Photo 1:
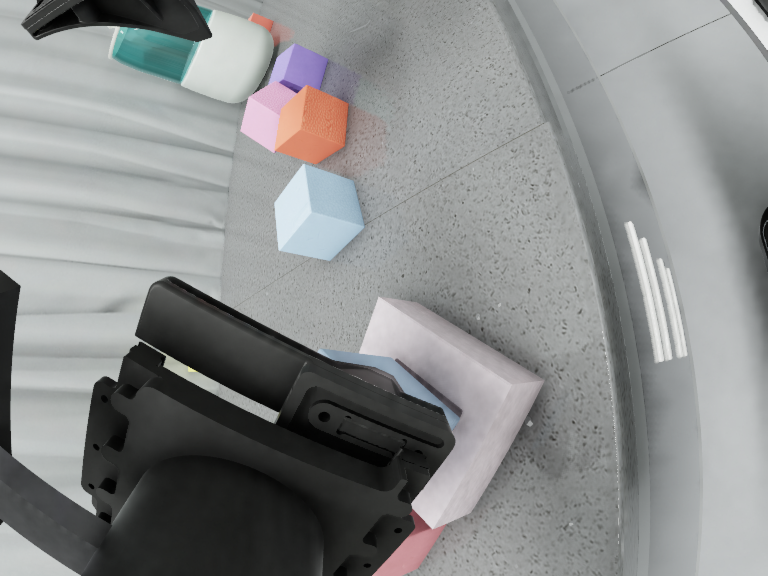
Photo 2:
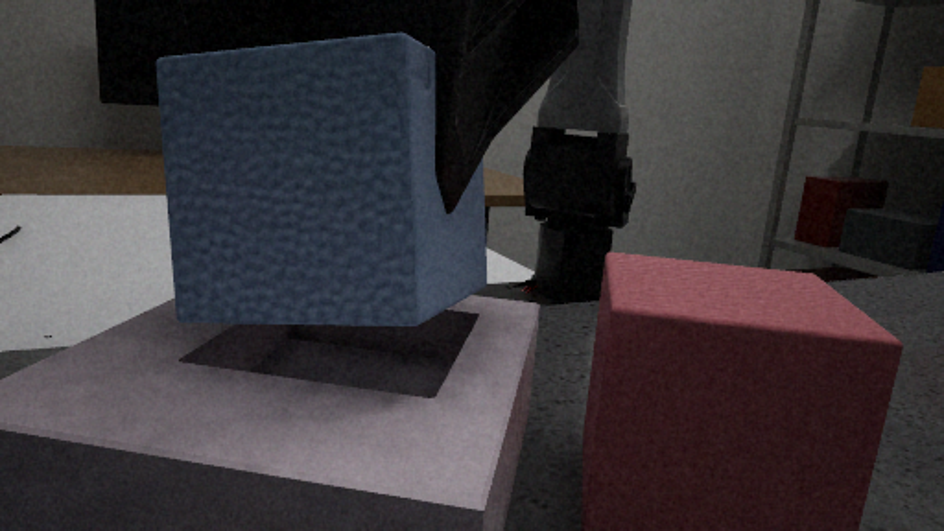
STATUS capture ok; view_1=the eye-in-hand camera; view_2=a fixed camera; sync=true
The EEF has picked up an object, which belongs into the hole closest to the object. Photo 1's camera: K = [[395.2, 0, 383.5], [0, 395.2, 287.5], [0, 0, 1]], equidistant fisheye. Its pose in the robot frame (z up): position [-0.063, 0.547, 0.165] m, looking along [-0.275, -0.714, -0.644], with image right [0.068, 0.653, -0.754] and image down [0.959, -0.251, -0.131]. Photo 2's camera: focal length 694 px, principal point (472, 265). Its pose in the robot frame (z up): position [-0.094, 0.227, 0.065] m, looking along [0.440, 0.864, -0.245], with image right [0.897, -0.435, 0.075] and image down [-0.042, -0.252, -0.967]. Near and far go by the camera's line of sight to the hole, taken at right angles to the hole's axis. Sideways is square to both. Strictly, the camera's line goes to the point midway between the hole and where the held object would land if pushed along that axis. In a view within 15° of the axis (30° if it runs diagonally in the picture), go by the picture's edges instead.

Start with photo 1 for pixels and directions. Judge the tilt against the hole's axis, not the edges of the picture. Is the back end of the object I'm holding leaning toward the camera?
Yes.
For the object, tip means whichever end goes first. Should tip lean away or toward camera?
toward
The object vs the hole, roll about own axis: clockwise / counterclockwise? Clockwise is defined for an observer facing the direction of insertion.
Clockwise
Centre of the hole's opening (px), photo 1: (409, 423)
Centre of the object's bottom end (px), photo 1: (399, 425)
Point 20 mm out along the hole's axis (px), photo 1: (382, 427)
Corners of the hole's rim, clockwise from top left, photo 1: (396, 357), (463, 410), (422, 491), (366, 432)
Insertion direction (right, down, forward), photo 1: [0.75, 0.13, 0.64]
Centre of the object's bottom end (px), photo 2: (349, 303)
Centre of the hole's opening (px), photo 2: (348, 334)
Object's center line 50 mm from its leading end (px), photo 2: (338, 93)
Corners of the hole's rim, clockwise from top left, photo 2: (175, 361), (290, 290), (480, 313), (434, 399)
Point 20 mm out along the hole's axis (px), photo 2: (351, 255)
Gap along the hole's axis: 8 mm
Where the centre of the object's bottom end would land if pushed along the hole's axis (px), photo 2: (348, 334)
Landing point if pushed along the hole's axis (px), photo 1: (409, 423)
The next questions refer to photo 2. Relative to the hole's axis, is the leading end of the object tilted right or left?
Right
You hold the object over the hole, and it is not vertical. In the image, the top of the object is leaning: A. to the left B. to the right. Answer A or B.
A
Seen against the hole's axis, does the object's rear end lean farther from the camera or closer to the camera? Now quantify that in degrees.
Farther, 9°
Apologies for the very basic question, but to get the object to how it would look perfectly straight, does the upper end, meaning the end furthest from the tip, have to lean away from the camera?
No
